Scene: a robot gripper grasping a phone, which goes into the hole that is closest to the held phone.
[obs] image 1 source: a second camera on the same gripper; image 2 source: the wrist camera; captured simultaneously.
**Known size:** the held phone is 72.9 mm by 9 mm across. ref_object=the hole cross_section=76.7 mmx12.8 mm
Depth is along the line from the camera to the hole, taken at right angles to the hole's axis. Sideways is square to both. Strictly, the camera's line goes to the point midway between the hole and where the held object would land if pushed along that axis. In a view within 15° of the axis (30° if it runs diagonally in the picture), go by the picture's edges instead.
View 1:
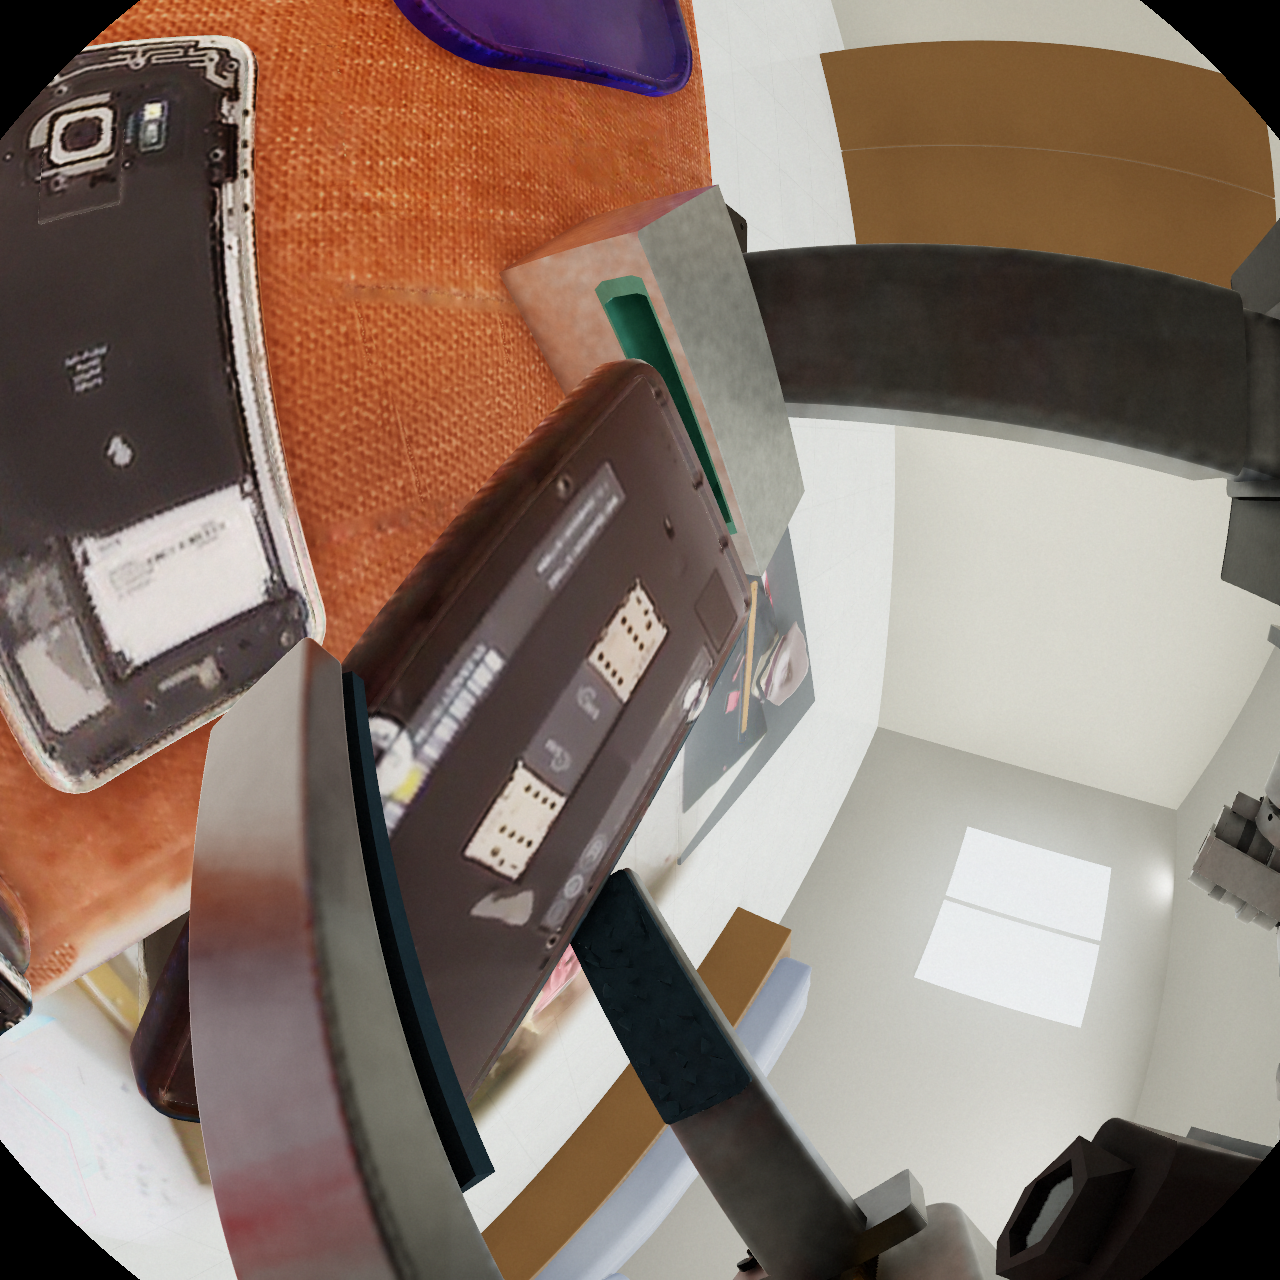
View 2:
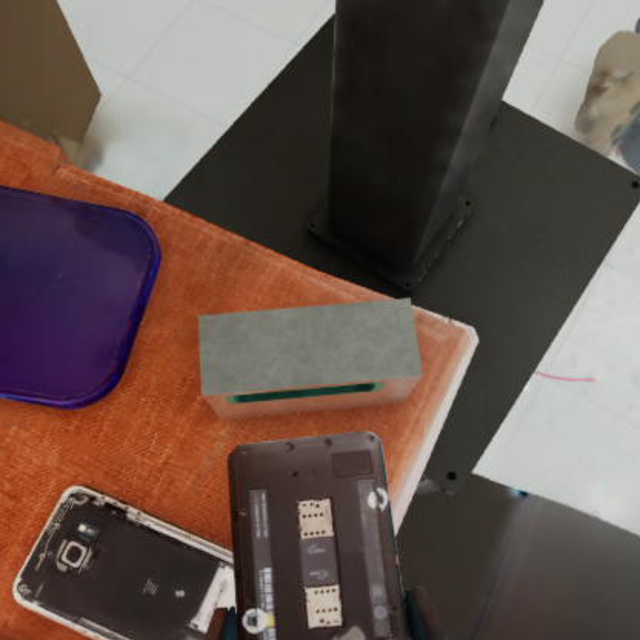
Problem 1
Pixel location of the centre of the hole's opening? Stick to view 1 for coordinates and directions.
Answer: [675, 421]
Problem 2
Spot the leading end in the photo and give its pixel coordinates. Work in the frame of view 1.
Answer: [698, 492]
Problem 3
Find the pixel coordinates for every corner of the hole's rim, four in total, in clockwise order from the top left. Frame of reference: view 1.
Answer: [601, 299], [644, 291], [732, 524], [696, 519]
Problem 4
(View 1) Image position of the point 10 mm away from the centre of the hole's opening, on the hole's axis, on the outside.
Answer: [658, 443]
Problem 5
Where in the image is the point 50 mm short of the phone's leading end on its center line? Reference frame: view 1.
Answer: [572, 687]
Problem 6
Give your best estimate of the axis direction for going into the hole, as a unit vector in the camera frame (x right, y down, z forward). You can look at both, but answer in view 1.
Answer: [0.48, -0.79, 0.38]
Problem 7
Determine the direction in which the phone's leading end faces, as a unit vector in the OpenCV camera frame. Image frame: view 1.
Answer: [0.48, -0.79, 0.38]
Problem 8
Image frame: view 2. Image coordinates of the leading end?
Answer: [303, 438]
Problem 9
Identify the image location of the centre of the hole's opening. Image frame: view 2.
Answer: [304, 393]
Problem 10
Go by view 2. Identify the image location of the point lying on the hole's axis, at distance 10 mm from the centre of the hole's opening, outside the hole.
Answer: [306, 410]
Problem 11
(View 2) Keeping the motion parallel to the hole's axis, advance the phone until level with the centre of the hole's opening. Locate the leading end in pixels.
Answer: [297, 378]
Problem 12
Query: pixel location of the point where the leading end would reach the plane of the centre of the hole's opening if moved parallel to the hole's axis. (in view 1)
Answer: [751, 412]
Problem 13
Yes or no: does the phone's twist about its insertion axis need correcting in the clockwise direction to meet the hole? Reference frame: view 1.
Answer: Yes
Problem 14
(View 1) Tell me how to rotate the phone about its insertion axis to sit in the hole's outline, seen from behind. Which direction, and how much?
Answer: Clockwise, 2 degrees
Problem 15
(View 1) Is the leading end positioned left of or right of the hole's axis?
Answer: right
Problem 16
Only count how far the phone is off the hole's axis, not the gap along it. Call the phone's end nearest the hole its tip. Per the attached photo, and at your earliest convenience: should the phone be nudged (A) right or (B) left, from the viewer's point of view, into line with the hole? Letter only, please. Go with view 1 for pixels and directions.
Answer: B
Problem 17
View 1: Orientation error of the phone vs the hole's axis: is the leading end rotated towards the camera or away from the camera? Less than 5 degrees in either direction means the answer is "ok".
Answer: ok
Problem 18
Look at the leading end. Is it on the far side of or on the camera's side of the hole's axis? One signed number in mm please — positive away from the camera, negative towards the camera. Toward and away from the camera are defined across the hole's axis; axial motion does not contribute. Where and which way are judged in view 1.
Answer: -18.9
